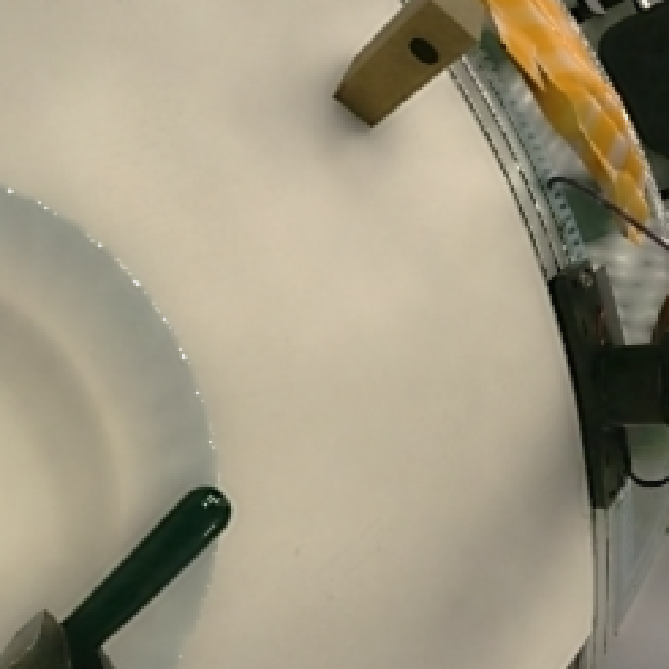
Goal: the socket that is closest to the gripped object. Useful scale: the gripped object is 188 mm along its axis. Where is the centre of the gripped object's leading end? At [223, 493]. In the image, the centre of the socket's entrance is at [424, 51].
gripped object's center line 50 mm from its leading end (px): [90, 625]
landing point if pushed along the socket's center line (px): [423, 51]

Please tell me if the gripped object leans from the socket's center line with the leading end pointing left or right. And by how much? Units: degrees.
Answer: right, 15°

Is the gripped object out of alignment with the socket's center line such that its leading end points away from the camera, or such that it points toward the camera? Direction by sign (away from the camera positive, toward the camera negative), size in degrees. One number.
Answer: 0
